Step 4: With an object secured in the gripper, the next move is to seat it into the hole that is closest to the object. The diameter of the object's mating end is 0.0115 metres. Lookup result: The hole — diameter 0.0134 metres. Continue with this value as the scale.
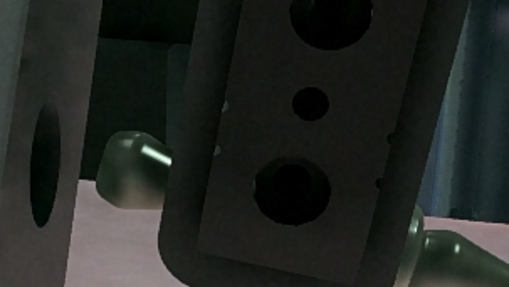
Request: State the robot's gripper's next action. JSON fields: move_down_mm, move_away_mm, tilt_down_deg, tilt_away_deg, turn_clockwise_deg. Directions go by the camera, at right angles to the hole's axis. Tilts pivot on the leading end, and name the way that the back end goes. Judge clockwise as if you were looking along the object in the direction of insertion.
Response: {"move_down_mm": 0.6, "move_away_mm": -1.8, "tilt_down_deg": -13, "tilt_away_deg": -6, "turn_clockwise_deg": 0}
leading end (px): [102, 161]
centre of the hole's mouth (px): [45, 163]
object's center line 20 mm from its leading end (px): [290, 218]
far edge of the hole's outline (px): [59, 164]
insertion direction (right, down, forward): [-0.96, -0.07, 0.26]
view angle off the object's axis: 85.2°
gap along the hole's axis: 0.6 cm
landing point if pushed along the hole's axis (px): [50, 158]
